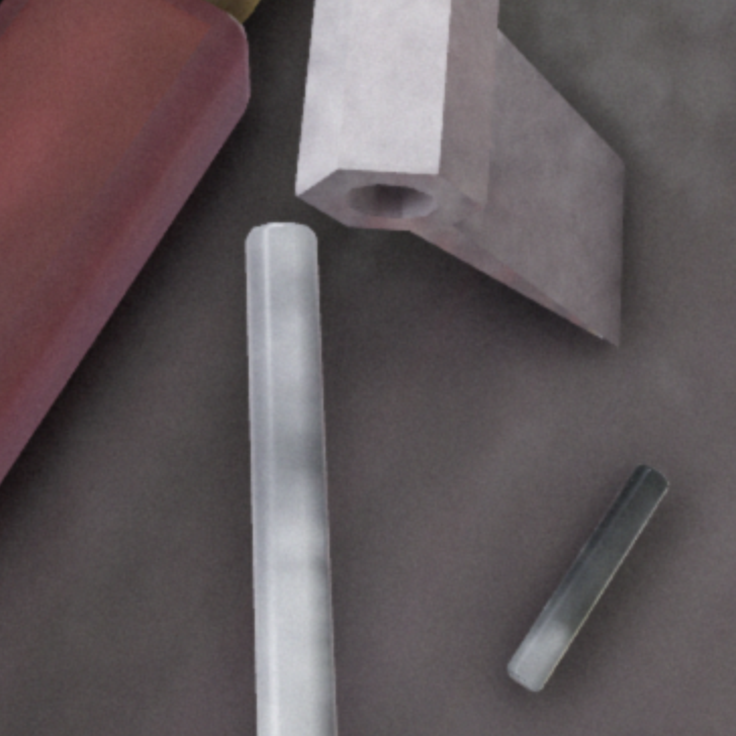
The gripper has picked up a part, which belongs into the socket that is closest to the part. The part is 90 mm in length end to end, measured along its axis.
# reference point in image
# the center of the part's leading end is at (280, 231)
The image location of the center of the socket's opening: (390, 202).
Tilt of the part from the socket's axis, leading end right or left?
left
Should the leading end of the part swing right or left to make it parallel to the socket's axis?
right
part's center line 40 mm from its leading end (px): (295, 685)
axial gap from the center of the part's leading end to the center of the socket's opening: 5 mm
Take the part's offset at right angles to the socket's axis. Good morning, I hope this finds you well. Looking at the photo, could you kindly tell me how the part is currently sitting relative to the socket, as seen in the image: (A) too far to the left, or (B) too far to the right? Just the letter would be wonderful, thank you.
A
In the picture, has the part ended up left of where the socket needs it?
Yes
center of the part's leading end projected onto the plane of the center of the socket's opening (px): (286, 182)
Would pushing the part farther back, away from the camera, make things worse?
No
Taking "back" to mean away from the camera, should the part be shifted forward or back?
back
